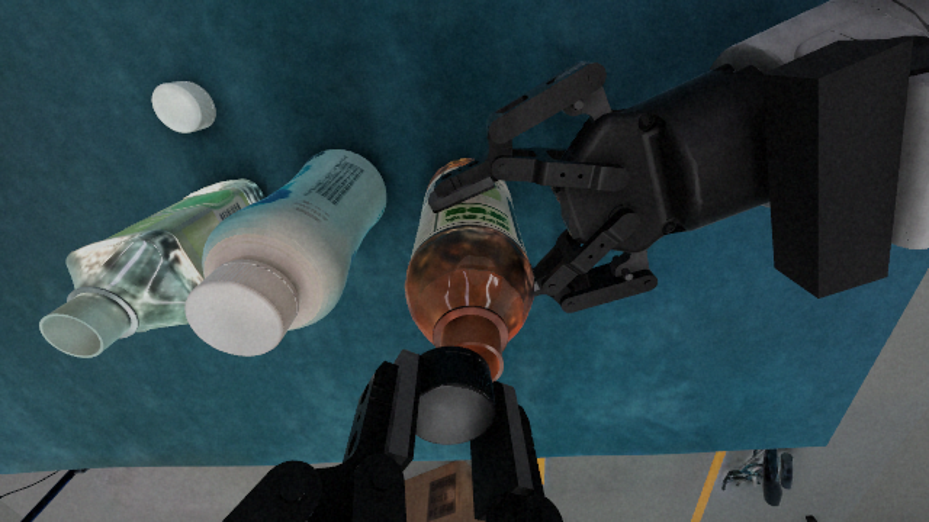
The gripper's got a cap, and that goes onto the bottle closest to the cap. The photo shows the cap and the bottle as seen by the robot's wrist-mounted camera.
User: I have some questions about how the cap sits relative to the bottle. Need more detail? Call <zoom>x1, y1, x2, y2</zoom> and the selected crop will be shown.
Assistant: <zoom>340, 270, 540, 470</zoom>
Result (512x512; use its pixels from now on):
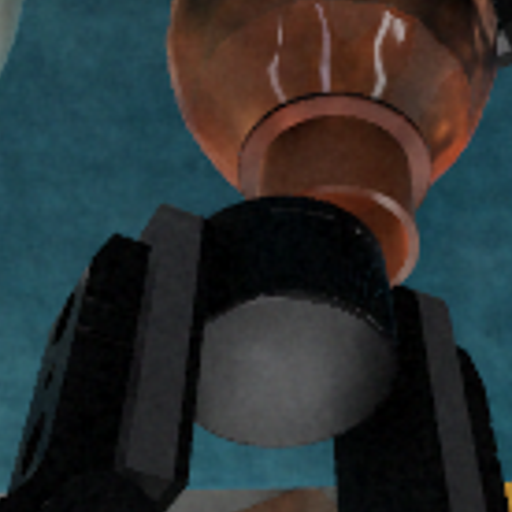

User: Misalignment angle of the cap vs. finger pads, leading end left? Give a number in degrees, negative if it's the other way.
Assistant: 0

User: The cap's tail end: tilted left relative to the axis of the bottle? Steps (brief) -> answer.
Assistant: Leading end at [280, 274]
10 mm back along its center line: [282, 331]
If it were straight, that would be at [277, 332]
The difference has a component of 4.8 px right
At about 7.56 px/mm, that's 4.8 / 7.56 = 0.6 mm
Its tail end leans asin(0.6 / 10) = 3° that way, so its leading end points left
Final answer: no

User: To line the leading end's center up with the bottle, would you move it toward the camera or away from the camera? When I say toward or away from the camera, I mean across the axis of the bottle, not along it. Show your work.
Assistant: Leading end at [280, 274], bottle at [336, 248]
Gap along the axis ≈ 8.5 mm
Pushed straight on, it lands at [282, 231]
Its miss has a component of 16.1 px toward the camera
Scale that way ≈ 4.9 px/mm
Offset = 16.1 / 4.9 = 3.3 mm
Final answer: away

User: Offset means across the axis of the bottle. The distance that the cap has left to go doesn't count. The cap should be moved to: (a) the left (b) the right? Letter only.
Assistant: b

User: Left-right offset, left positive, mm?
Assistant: 8.1 mm
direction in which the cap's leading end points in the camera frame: [-0.06, -0.48, 0.87]
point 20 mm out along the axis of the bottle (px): [338, 359]
